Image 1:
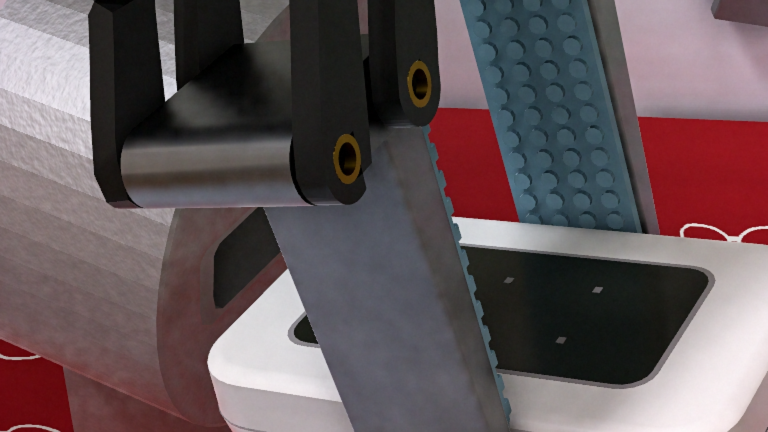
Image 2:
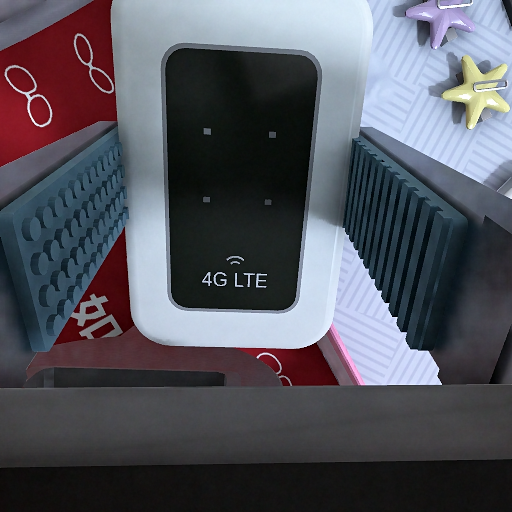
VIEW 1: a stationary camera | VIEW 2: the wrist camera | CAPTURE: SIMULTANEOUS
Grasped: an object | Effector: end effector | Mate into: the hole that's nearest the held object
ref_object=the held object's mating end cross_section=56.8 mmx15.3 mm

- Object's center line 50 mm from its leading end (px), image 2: (238, 170)

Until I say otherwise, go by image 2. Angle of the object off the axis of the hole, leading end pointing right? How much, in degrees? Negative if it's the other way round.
2

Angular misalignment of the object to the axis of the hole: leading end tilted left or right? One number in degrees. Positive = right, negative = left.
2
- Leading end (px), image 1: (276, 313)
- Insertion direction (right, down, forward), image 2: [-0.05, 0.99, 0.10]
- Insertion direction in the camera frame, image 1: [-0.88, -0.32, 0.36]
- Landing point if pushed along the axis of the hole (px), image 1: (210, 286)
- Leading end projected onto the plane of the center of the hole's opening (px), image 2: (230, 382)
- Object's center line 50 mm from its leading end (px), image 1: (530, 346)
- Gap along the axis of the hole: 14.0 mm
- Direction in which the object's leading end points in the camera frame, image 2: [-0.05, 0.93, 0.38]
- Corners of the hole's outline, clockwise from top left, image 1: (213, 247), (369, 103), (365, 168), (213, 317)

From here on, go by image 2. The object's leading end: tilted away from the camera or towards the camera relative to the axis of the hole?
Away
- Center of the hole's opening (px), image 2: (130, 379)
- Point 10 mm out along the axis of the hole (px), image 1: (340, 222)
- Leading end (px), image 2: (232, 337)
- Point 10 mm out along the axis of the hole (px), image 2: (131, 347)
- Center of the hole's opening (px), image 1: (295, 205)
